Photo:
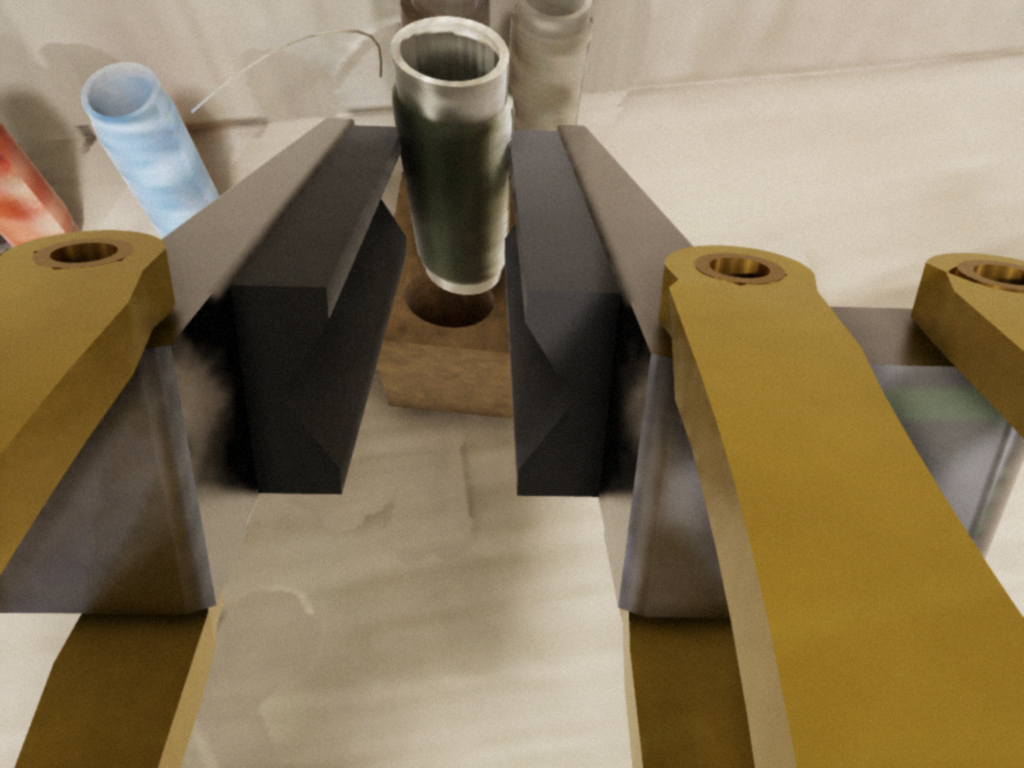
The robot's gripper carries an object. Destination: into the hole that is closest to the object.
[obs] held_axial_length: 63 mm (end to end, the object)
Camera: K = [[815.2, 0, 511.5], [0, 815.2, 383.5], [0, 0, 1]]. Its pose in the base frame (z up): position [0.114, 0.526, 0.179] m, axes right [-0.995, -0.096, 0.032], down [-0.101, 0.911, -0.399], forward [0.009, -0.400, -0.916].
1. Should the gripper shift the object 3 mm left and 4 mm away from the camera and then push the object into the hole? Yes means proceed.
No. That move goes the wrong way. Swing the object's upper end 6° away from the camera, pivoting on its lower end. Move the object 3 mm left and 4 mm towards the camera. Then guide it straight in.

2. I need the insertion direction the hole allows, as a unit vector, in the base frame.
[0.00, 0.00, -1.00]

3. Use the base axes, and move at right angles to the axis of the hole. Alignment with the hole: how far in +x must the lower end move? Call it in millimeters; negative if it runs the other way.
2

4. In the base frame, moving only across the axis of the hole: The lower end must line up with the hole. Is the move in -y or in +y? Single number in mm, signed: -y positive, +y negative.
-5

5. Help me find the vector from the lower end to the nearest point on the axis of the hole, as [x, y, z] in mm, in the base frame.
[2.4, 4.6, 0.0]
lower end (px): x=463, y=268
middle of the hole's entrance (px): x=449, y=297
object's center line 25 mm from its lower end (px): x=459, y=204
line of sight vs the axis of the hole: 30°
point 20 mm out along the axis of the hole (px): x=445, y=242
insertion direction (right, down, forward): [-0.03, 0.40, 0.92]
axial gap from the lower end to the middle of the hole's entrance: 4 mm
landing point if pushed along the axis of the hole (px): x=463, y=279
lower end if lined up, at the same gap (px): x=448, y=286
